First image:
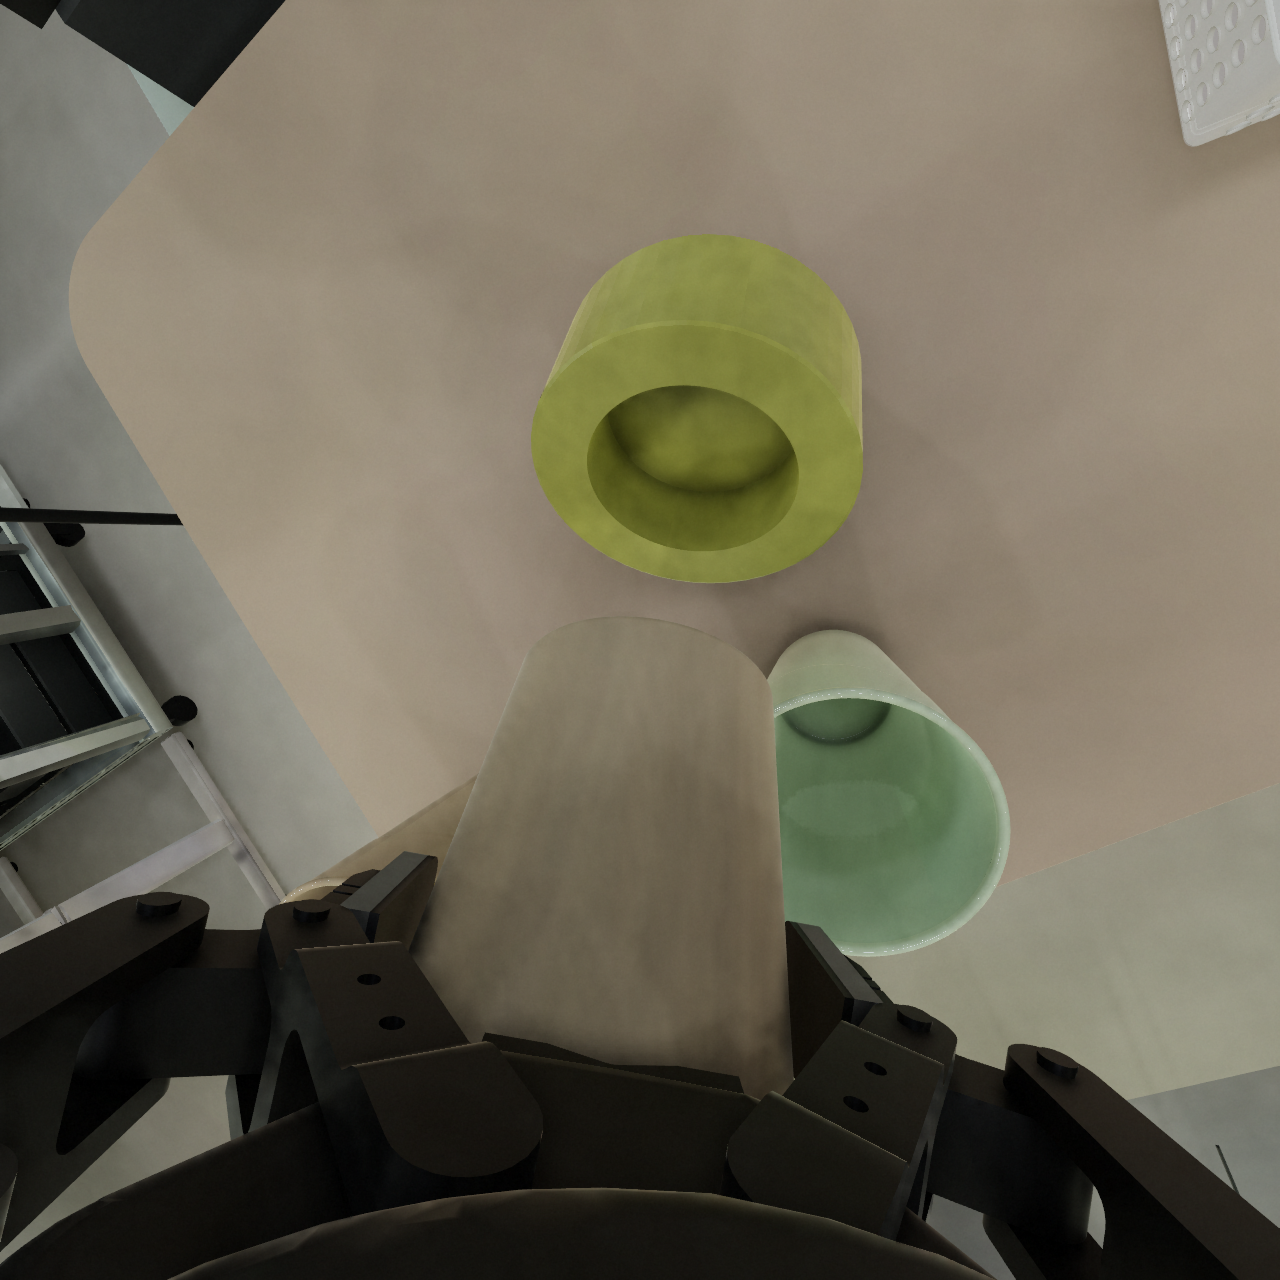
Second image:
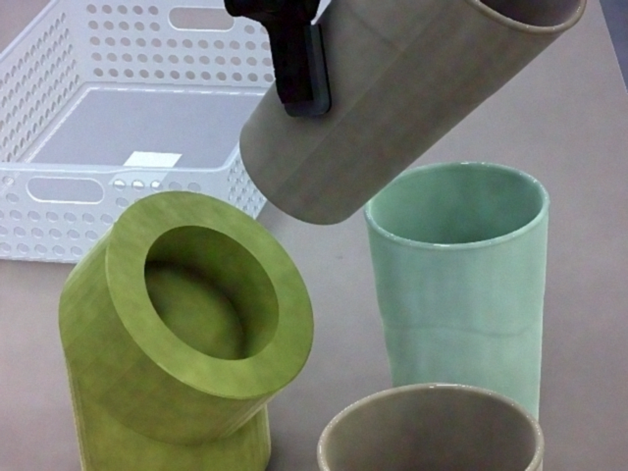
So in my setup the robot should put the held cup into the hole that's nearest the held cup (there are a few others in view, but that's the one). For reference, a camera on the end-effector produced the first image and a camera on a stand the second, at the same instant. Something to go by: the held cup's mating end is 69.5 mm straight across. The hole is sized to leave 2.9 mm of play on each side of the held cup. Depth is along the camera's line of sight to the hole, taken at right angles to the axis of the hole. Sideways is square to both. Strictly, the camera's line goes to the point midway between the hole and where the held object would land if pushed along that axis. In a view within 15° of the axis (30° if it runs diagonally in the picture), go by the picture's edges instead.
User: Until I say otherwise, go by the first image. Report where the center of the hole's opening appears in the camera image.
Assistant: [690, 479]
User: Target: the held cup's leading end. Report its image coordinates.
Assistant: [646, 690]
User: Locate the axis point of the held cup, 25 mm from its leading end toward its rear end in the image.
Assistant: [631, 779]
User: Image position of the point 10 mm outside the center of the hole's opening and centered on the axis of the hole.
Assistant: [686, 498]
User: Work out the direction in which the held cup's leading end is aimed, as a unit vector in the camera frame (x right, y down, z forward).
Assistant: [0.14, -0.80, 0.58]
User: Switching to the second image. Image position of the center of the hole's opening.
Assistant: [212, 291]
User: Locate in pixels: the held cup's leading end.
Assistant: [299, 167]
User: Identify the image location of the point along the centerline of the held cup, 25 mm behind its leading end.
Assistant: [327, 136]
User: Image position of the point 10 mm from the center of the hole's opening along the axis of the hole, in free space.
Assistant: [222, 281]
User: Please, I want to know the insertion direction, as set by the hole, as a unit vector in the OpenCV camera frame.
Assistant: [-0.52, 0.51, 0.69]
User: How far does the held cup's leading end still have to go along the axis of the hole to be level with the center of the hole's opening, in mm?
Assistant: 94.7 mm
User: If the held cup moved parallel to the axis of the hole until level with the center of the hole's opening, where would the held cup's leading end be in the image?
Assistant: [199, 270]
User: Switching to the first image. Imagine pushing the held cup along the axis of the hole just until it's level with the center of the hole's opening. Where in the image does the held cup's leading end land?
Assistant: [693, 451]
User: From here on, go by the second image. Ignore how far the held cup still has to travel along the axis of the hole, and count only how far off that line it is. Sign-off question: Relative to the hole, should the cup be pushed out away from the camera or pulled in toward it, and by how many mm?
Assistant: In toward the camera, 3.7 mm
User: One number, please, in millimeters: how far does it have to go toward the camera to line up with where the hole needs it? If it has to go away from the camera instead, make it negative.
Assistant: +3.7 mm
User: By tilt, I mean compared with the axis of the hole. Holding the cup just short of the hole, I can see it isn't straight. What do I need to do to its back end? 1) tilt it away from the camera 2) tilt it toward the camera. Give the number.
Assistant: 2
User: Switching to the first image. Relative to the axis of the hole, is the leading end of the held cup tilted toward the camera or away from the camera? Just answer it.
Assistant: Away
